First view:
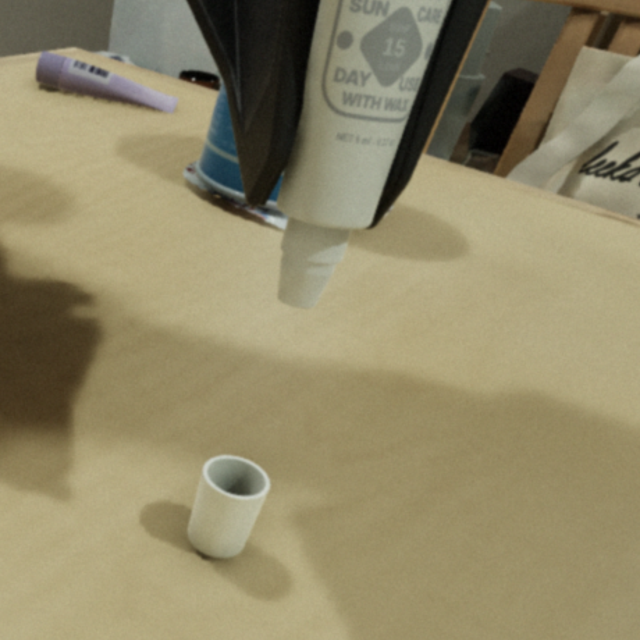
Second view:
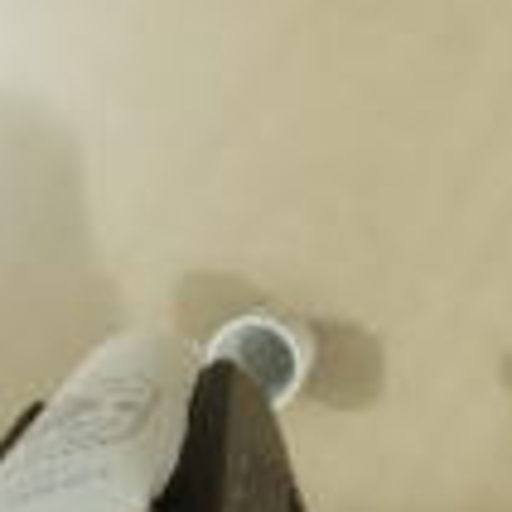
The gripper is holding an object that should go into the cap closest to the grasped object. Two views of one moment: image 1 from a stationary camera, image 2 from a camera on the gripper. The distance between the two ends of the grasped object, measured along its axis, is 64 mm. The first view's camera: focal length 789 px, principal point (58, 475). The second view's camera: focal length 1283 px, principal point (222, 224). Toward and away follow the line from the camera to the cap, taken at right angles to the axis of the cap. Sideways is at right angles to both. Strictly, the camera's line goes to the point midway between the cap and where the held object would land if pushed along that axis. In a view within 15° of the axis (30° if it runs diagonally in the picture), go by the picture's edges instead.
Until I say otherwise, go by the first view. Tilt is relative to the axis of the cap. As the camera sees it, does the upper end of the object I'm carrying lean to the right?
No
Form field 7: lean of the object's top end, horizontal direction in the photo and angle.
Left, 2°
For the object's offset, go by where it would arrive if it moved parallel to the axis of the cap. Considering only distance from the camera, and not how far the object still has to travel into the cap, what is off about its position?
It is too close to the camera
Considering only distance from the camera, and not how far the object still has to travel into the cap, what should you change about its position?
Move it farther from the camera
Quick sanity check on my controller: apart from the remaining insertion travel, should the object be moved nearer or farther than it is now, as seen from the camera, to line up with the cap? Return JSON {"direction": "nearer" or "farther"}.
{"direction": "farther"}
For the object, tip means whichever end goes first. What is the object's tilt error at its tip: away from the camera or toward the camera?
The tip is off by 5° toward the camera.
